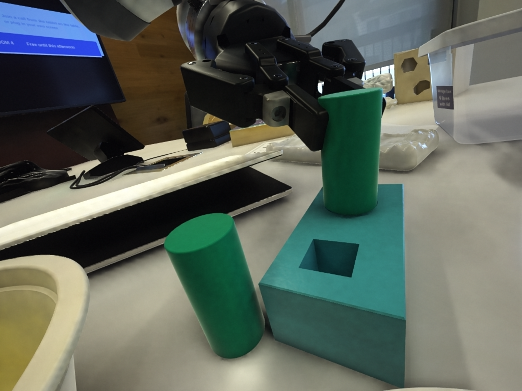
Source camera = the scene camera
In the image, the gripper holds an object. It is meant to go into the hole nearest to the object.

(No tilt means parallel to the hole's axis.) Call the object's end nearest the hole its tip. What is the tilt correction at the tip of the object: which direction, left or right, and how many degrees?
Right, 4°
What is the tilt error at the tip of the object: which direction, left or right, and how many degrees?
Left, 4°
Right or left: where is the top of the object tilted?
right
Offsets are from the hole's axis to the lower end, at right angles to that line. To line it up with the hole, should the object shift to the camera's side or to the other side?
the other side
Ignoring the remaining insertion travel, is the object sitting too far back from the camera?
No.
